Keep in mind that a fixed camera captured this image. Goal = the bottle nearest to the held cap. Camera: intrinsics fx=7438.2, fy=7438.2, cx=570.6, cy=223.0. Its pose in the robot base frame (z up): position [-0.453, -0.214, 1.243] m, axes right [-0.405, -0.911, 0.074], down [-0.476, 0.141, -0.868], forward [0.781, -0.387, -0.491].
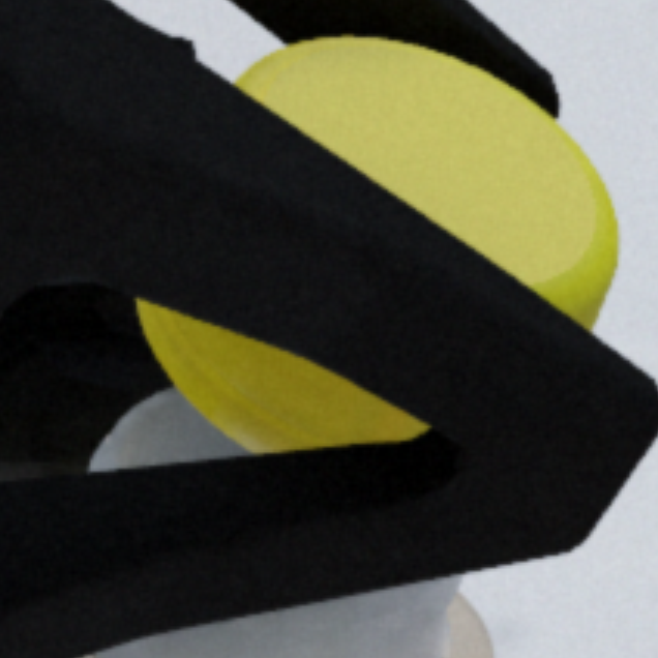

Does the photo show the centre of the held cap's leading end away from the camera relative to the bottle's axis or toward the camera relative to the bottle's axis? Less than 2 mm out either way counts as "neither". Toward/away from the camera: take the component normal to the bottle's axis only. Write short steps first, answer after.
Lower end at (340,352), bottle at (280,460)
Gap along the axis ≈ 6.5 mm
Pushed straight on, it lands at (335,432)
Its miss has a component of 32.4 px away from the camera
Scale that way ≈ 7.36 px/mm
Offset = 32.4 / 7.36 = 4.4 mm
Answer: away
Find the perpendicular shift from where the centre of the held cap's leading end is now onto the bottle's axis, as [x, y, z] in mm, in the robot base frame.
[-2.5, 5.2, 0.0]
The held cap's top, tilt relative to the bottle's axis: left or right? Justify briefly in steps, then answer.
Lower end at (340,352)
10 mm back along its center line: (389,249)
If it were straight, that would be at (348,229)
The difference has a component of 42.1 px right
At about 14.36 px/mm, that's 42.1 / 14.36 = 2.9 mm
Its top leans asin(2.9 / 10) = 17° that way, so its lower end points left
Answer: right
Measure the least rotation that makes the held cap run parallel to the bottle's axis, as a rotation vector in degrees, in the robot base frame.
[-12, 15, 0]
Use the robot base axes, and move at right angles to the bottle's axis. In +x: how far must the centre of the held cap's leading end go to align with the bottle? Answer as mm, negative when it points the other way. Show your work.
Move right ≈ -3.7 mm, along [-0.41, -0.91, 0.00]
Move away from the camera ≈ -4.4 mm, along [0.91, -0.41, 0.00]
x: -3.7 × -0.41 + -4.4 × 0.91 = -2.5 mm
Answer: -2.5
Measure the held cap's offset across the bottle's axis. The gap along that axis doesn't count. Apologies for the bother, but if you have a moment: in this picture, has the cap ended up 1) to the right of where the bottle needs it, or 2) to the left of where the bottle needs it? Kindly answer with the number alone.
1
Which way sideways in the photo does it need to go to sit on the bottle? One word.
left
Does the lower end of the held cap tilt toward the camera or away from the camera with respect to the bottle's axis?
away
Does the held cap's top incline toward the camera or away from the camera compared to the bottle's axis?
toward
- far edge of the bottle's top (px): (287,368)
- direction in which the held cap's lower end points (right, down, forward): [-0.36, 0.73, 0.58]
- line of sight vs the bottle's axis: 59 degrees
